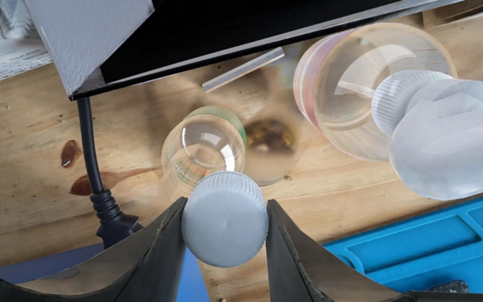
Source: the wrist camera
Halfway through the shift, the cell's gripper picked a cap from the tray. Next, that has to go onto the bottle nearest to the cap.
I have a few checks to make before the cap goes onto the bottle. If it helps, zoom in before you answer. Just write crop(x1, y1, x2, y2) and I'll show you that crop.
crop(100, 80, 300, 280)
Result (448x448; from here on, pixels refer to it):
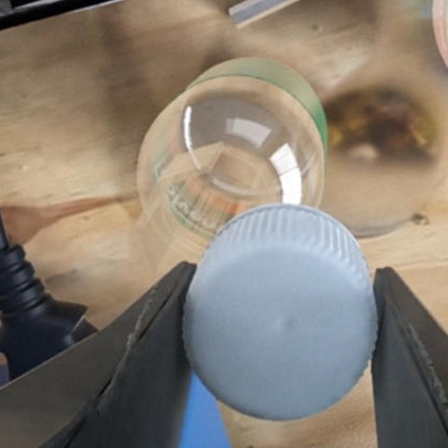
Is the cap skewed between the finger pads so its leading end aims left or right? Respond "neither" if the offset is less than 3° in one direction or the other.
neither
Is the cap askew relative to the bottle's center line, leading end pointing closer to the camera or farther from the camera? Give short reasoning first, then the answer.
Leading end at (284, 286)
20 mm back along its center line: (279, 325)
If it were straight, that would be at (277, 335)
The difference has a component of 10.1 px closer to the camera
At about 5.73 px/mm, that's 10.1 / 5.73 = 1.8 mm
Its tail end leans asin(1.8 / 20) = 5° that way, so its leading end points farther from the camera
Final answer: Farther
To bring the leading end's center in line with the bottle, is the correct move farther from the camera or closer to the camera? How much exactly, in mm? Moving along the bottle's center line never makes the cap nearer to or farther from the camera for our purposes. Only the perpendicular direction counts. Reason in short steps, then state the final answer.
Leading end at (284, 286), bottle at (203, 232)
Gap along the axis ≈ 6.8 mm
Pushed straight on, it lands at (285, 272)
Its miss has a component of 16.5 px farther from the camera
Scale that way ≈ 4.91 px/mm
Offset = 16.5 / 4.91 = 3.4 mm
Final answer: Closer, 3.4 mm
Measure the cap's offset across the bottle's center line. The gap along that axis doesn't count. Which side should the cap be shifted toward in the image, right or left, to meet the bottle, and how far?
Left, 17.2 mm
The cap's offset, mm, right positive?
17.2 mm
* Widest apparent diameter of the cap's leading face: 172 px
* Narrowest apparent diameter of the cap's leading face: 165 px
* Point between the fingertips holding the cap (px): (284, 256)
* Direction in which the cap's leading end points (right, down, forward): [-0.01, -0.16, 0.99]
